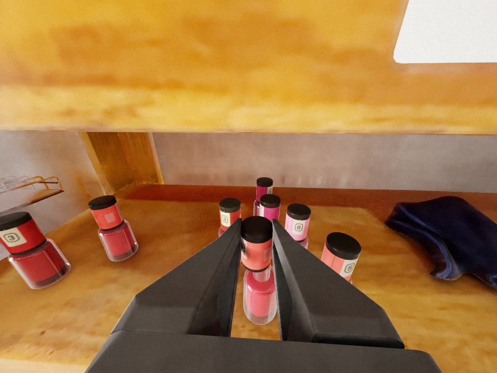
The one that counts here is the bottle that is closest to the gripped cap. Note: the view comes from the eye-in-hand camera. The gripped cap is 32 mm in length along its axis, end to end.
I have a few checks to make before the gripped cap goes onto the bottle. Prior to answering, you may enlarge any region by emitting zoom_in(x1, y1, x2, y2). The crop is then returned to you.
zoom_in(220, 210, 320, 310)
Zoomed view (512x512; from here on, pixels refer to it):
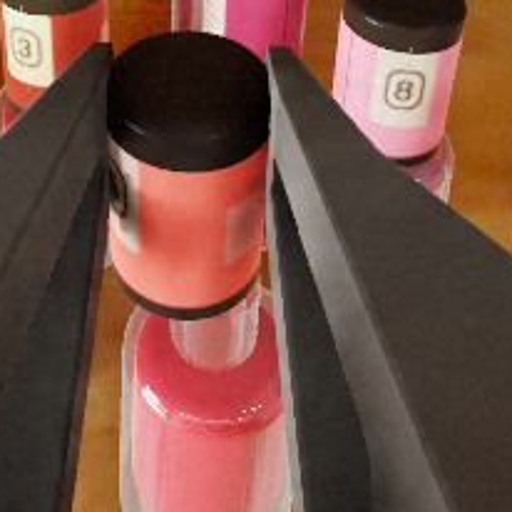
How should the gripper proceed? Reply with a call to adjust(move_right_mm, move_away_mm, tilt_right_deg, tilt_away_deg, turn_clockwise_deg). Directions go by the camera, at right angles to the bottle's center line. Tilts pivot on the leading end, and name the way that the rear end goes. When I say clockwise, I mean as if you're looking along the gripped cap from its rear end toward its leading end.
adjust(4.7, 0.4, 0, 1, 0)
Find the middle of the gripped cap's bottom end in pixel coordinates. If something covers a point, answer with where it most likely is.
[184, 253]
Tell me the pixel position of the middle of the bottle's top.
[216, 278]
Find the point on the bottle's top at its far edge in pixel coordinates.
[216, 242]
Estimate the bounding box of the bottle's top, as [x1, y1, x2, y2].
[171, 242, 260, 318]
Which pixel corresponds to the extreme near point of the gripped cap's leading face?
[180, 320]
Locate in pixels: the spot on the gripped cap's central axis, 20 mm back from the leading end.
[187, 147]
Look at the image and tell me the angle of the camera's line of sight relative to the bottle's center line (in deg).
39.8
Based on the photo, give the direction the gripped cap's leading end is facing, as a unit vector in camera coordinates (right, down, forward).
[0.00, 0.90, 0.43]
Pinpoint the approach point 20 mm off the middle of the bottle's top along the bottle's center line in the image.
[221, 175]
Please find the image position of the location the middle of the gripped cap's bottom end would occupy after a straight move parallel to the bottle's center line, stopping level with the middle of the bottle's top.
[184, 278]
